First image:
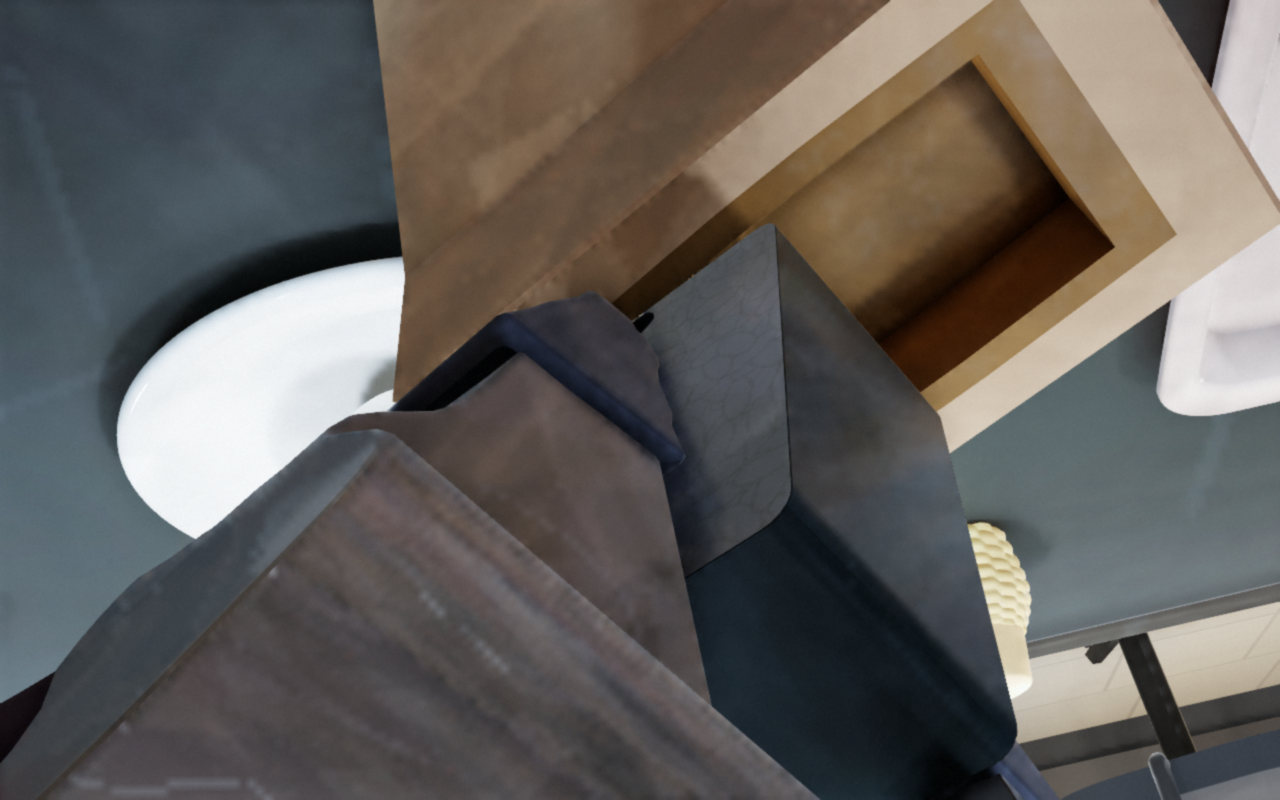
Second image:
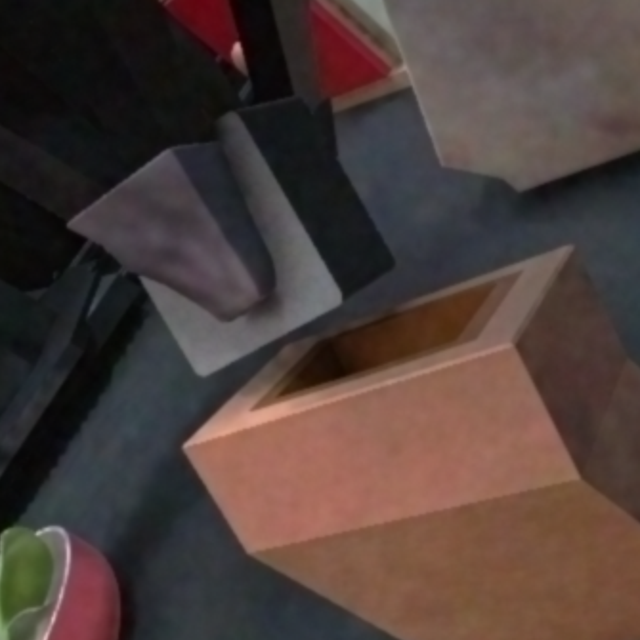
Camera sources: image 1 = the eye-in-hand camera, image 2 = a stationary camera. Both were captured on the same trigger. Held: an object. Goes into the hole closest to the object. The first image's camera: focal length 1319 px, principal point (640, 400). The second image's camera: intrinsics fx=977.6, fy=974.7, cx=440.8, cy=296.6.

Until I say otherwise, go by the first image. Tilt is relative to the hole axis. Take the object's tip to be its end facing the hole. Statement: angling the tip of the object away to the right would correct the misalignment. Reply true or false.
false
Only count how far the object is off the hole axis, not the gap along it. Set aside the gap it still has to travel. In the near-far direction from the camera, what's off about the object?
It's too far from the camera.
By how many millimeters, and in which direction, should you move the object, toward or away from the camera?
2.2 mm toward the camera
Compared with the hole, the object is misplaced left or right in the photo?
Left
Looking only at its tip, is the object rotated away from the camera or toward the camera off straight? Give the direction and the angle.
Away from the camera, 4°
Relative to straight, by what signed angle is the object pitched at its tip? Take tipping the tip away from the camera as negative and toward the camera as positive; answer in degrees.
-4°
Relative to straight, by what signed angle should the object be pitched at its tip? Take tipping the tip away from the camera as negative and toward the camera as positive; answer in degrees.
+4°
